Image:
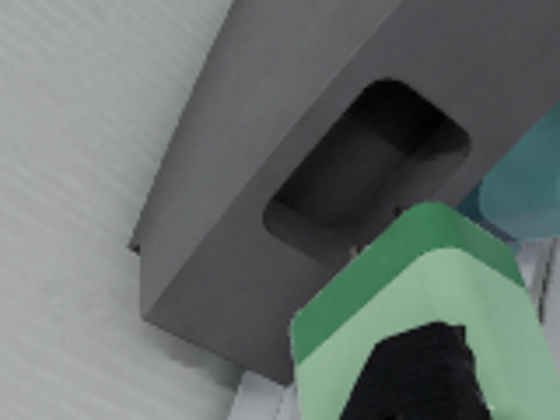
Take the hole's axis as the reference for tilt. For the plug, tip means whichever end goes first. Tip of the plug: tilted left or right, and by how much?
Right by 6.2°
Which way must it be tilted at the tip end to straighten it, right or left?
left
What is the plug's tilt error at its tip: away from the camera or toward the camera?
The tip is off by 7.2° toward the camera.
